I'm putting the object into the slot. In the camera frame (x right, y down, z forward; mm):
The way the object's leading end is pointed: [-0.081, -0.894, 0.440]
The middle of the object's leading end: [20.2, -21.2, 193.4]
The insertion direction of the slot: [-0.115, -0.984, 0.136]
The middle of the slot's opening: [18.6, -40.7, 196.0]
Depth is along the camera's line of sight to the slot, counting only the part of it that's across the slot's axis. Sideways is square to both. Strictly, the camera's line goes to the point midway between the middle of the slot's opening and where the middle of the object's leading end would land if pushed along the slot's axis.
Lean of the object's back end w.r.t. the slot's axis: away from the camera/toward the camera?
toward
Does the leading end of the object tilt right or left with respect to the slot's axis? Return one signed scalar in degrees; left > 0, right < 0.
1
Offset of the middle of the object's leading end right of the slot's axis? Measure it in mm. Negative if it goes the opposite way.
-1
